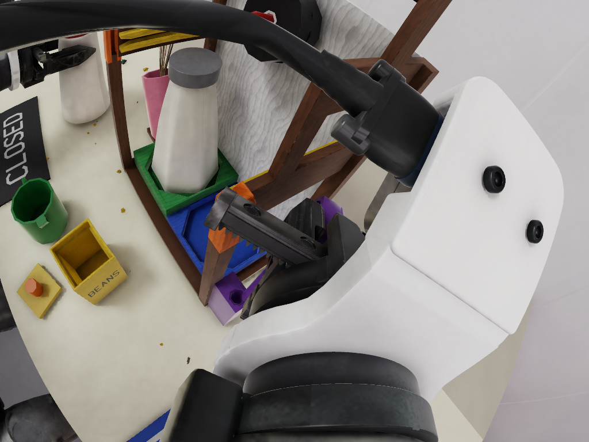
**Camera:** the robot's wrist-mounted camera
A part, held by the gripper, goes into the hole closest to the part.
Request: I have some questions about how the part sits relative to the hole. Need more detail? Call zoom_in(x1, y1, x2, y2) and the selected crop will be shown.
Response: zoom_in(200, 240, 300, 340)
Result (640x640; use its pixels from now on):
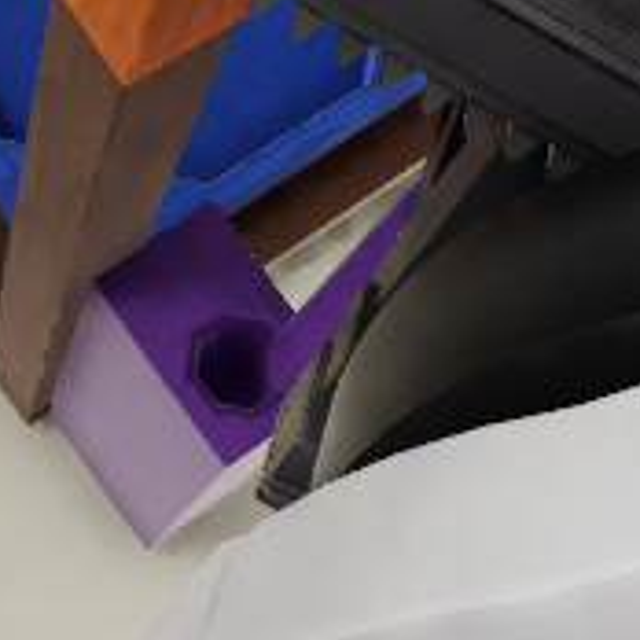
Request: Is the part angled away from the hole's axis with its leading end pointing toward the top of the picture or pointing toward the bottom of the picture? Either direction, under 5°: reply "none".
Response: down
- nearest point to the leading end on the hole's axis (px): (245, 358)
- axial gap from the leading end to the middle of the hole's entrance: 2.8 mm
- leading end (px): (293, 373)
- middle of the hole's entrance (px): (241, 362)
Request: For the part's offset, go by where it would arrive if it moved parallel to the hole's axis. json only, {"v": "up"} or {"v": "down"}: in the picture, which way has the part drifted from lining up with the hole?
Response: {"v": "down"}
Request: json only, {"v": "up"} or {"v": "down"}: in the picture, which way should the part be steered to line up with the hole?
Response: {"v": "up"}
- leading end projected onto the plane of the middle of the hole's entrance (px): (289, 377)
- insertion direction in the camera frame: [-0.34, 0.45, 0.82]
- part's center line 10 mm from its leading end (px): (324, 339)
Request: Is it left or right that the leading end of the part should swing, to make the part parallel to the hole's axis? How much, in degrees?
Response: 12° right
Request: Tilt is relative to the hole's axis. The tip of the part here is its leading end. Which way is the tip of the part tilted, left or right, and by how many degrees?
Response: Left, 12 degrees
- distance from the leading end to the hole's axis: 6.4 mm
